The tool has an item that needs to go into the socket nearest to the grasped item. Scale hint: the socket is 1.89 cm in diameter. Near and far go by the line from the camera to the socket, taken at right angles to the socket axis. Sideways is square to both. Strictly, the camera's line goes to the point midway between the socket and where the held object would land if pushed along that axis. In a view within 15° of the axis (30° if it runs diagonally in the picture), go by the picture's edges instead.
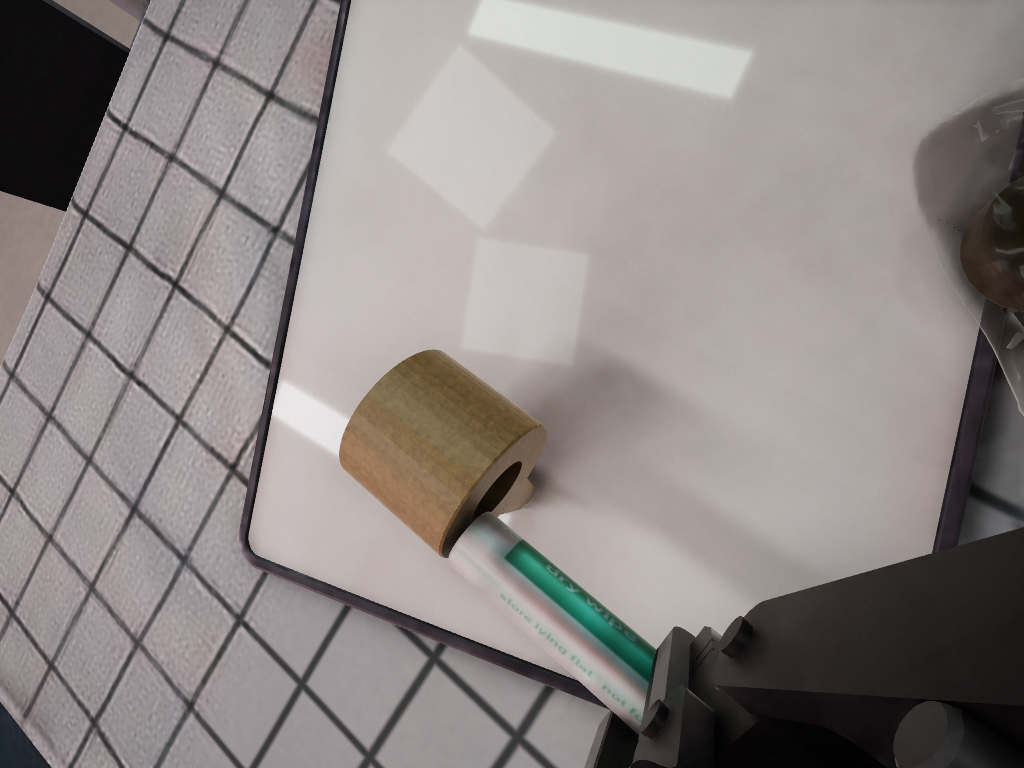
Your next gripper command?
Shift the item 0.0121 m toward the top of the picture and 0.0033 m further from the camera. Then guide it straight in.
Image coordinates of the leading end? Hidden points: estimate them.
(467, 534)
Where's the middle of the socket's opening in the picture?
(497, 492)
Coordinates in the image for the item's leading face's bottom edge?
(446, 560)
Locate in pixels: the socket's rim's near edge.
(491, 485)
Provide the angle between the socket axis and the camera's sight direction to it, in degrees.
77
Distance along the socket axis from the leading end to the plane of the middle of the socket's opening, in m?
0.0014 m
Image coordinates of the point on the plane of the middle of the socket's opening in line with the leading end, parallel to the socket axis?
(462, 530)
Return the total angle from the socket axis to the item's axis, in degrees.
0
